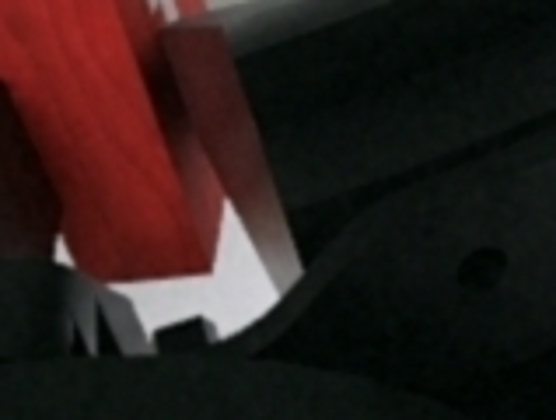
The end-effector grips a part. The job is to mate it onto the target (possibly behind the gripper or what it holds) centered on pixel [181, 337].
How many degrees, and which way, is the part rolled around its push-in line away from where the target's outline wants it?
13° clockwise.
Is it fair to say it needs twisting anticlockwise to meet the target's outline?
Yes
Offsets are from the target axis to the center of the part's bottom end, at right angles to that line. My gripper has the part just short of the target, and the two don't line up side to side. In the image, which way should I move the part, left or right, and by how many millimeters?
Left, 6.5 mm
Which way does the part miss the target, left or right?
right
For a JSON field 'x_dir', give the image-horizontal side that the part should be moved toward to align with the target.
left
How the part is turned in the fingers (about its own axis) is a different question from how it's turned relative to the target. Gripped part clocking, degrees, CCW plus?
-14°
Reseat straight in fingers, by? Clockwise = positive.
-14°
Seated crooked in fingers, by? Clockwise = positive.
+14°
